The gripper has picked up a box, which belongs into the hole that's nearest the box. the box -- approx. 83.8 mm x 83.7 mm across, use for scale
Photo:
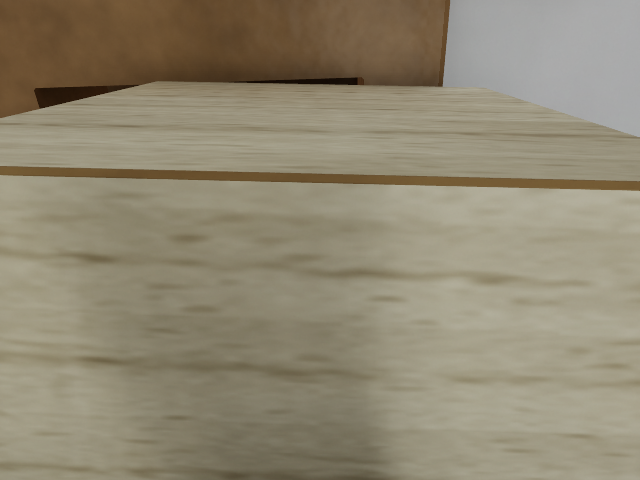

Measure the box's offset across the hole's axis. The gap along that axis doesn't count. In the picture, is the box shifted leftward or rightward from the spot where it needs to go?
It's shifted rightward.
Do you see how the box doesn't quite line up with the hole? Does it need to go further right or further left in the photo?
It needs to go further left.
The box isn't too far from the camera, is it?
No, it isn't.
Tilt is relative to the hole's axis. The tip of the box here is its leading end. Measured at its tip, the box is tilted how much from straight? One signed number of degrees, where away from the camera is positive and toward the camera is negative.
+4°
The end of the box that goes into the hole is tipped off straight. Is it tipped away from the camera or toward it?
away
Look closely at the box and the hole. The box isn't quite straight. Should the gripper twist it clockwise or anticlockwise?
anticlockwise
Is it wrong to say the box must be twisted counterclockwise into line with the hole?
No
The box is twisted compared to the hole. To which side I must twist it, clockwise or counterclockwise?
Counterclockwise
